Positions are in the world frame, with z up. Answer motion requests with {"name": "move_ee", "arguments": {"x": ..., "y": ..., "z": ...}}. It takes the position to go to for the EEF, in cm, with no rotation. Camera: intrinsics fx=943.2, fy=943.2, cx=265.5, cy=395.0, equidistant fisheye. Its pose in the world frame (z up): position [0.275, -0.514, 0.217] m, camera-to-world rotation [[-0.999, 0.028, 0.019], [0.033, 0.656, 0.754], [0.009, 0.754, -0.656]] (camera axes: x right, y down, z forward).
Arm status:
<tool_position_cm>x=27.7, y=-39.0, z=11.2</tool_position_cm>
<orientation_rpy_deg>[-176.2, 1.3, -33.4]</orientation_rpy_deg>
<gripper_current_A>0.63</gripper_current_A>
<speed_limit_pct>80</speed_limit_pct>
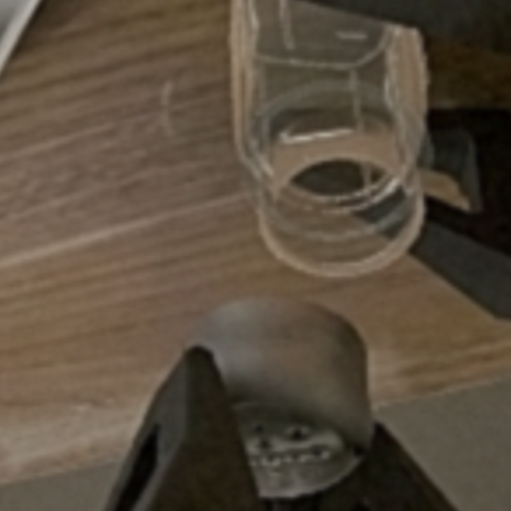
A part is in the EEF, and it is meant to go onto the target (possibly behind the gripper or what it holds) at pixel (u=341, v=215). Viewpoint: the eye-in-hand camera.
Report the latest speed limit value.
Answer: 80%
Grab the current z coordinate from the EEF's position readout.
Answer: 11.2
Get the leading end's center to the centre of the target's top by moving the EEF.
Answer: {"name": "move_ee", "arguments": {"x": 26.4, "y": -40.8, "z": 9.4}}
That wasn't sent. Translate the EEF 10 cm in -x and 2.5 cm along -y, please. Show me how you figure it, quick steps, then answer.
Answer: Now at x=27.7, y=-39.0, z=11.2
Move by x=-10.0, y=-2.5, z=0.0
x: 27.7 - 10.0 = 17.7
y: -39.0 - 2.5 = -41.5
z: 11.2 + 0.0 = 11.2
Final answer: {"name": "move_ee", "arguments": {"x": 17.7, "y": -41.5, "z": 11.2}}
